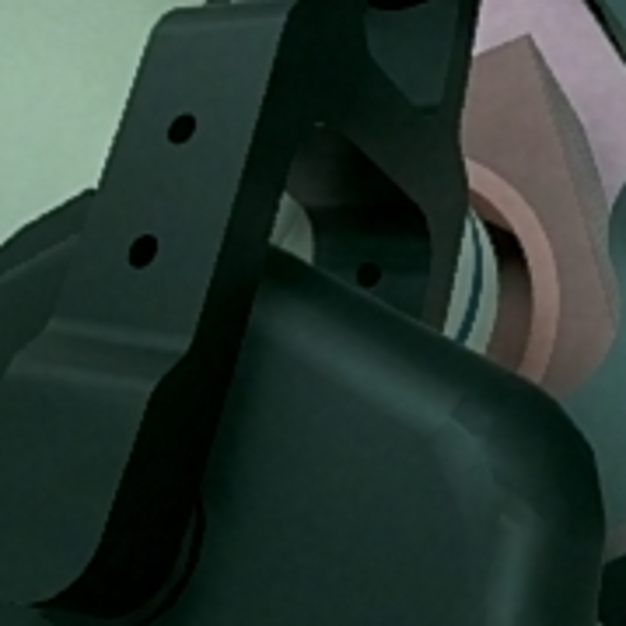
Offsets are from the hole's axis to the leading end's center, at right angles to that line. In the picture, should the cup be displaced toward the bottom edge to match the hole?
No
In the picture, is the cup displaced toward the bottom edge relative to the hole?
Yes
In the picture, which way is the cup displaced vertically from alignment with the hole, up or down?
Down
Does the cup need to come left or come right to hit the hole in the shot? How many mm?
Left, 1 mm
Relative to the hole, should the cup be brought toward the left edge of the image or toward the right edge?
It should be brought toward the left edge.
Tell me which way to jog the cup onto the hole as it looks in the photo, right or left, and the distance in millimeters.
Left, 1 millimeter
